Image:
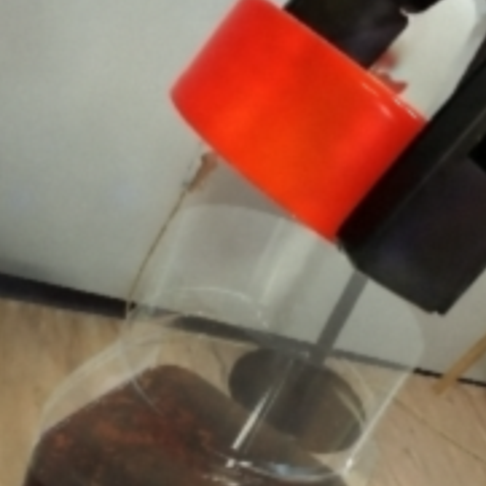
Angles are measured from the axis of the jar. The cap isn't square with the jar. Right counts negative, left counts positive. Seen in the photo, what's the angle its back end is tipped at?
-10°
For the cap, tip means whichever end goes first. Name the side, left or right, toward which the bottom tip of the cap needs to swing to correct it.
right
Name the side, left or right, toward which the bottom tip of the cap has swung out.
left
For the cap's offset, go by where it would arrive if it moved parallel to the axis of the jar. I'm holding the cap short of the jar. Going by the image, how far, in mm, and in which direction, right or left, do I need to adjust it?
7.8 mm, right
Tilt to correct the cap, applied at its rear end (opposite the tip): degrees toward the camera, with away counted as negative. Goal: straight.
9°
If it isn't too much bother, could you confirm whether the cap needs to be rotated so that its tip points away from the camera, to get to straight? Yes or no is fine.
Yes
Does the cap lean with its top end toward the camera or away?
away
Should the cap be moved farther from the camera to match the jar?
No
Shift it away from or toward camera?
Toward
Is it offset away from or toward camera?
Away
